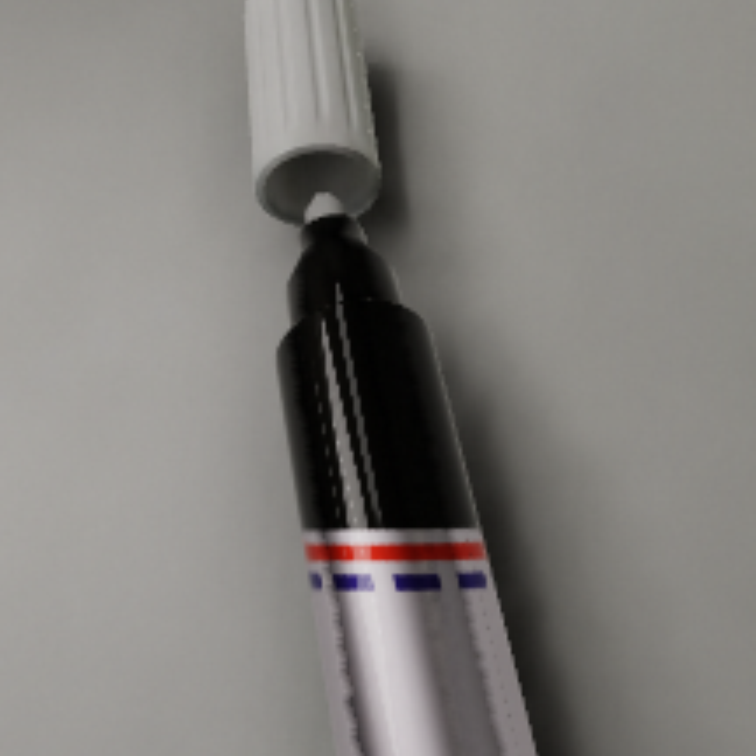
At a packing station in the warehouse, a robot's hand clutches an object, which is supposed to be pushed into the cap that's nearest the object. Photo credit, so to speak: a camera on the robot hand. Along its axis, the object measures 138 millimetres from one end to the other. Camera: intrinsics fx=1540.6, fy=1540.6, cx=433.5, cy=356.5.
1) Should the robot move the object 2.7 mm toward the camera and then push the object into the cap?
No. That move goes the wrong way. Tilt the object's rear end 4° left and 4° away from the camera, pivoting on its leading end. Move the object 2.7 mm away from the camera. Then guide it straight in.
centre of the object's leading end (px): [322, 195]
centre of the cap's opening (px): [318, 188]
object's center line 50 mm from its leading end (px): [408, 615]
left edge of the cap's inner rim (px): [263, 194]
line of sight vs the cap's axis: 49°
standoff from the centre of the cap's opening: 3.4 mm
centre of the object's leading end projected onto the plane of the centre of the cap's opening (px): [319, 171]
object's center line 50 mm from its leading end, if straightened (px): [368, 641]
